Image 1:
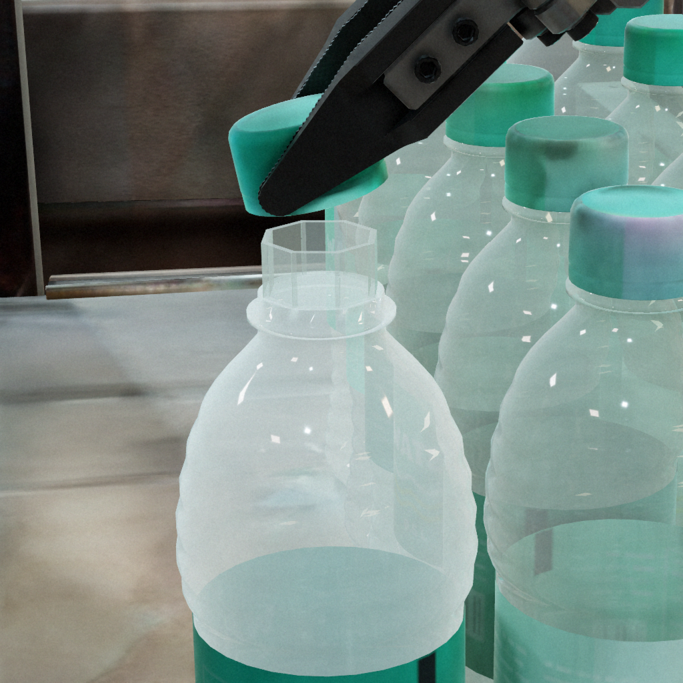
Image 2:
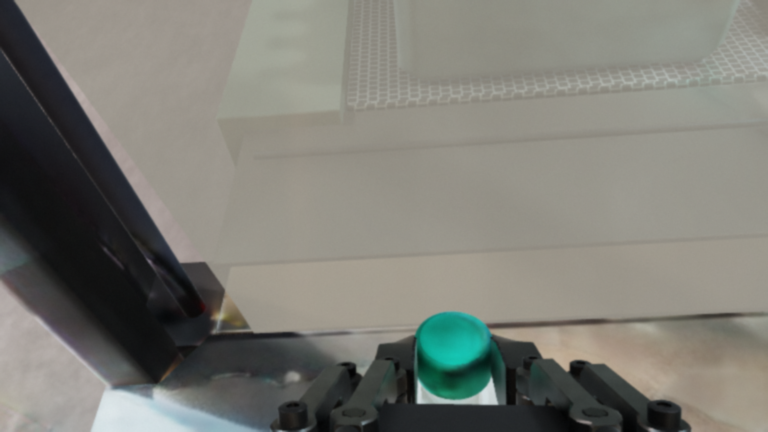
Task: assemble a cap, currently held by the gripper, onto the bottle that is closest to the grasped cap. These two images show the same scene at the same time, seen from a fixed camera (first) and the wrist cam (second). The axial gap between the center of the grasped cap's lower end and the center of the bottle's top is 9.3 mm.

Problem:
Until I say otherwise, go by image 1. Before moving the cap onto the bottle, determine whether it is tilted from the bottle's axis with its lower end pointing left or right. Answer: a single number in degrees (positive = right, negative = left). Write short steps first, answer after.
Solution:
Lower end at (317, 192)
10 mm back along its center line: (306, 146)
If it were straight, that would be at (316, 145)
The difference has a component of 10.0 px left
At about 4.82 px/mm, that's 10.0 / 4.82 = 2.1 mm
Its upper end leans asin(2.1 / 10) = 12° that way, so its lower end points right
Answer: 12
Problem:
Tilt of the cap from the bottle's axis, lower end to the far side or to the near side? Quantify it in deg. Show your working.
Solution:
Lower end at (317, 192)
10 mm back along its center line: (306, 146)
If it were straight, that would be at (316, 145)
The difference has a component of 0.1 px to the far side
At about 1.17 px/mm, that's 0.1 / 1.17 = 0.1 mm
Its upper end leans asin(0.1 / 10) = 1° that way, so its lower end points to the near side
Answer: 1° to the near side
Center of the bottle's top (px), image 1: (319, 236)
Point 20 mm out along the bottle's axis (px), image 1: (317, 143)
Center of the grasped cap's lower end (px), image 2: (453, 367)
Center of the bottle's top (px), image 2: (451, 378)
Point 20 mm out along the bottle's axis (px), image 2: (450, 355)
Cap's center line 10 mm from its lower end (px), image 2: (453, 351)
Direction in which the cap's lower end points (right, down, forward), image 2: [0.07, 0.80, 0.59]
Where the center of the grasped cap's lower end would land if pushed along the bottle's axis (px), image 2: (453, 378)
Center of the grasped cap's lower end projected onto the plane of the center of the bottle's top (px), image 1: (318, 234)
